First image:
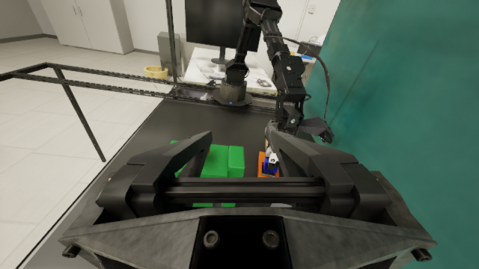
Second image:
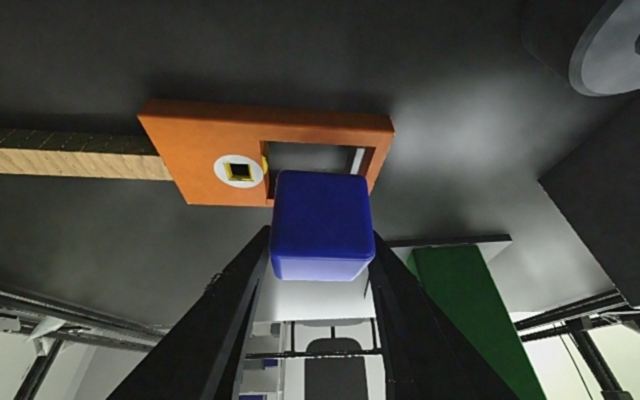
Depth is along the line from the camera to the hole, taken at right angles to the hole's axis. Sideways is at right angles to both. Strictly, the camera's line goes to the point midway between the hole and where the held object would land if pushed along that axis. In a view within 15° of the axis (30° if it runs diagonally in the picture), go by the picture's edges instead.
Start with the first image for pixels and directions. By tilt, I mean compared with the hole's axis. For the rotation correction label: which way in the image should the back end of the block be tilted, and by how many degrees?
Right, 5°
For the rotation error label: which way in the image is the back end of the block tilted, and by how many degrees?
Left, 5°
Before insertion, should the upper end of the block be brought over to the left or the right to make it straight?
right
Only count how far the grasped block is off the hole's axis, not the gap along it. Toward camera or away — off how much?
2.1 mm toward the camera.
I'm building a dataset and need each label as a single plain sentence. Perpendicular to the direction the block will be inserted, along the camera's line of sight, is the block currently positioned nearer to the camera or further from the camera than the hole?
It is positioned nearer to the camera.
